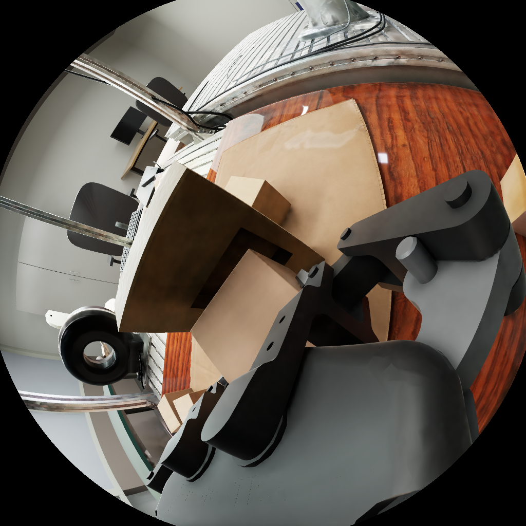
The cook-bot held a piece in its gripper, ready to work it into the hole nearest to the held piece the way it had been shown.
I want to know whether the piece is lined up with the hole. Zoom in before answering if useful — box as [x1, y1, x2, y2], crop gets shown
[120, 150, 360, 390]
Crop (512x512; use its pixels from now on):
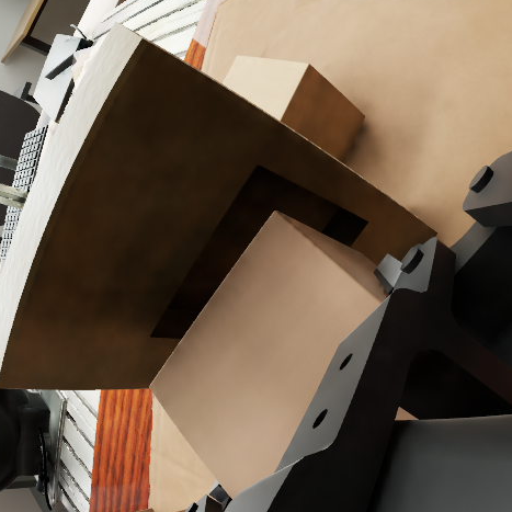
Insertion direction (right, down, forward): [-0.59, -0.58, 0.57]
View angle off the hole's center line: 55.6°
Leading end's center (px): (268, 312)
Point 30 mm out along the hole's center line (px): (328, 340)
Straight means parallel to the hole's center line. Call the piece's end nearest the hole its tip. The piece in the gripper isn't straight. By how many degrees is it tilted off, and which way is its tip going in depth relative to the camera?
6.1°, tip toward the camera
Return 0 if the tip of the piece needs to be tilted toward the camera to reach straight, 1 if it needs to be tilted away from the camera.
1
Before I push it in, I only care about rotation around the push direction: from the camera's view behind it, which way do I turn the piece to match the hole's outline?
Counterclockwise
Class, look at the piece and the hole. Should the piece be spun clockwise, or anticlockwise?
anticlockwise
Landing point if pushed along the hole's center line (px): (249, 289)
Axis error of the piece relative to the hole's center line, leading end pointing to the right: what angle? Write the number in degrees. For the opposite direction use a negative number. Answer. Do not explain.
-4.0
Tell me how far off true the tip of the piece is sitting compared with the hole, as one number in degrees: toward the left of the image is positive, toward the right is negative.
4.0°
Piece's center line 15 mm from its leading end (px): (301, 346)
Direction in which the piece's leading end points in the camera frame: [-0.67, -0.58, 0.46]
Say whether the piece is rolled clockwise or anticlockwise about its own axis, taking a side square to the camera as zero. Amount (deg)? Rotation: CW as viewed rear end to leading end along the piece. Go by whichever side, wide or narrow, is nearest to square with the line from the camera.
20.8° anticlockwise
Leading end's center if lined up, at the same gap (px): (289, 296)
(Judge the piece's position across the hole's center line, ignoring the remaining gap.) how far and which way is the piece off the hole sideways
8.1 mm left
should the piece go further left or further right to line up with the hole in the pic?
further right
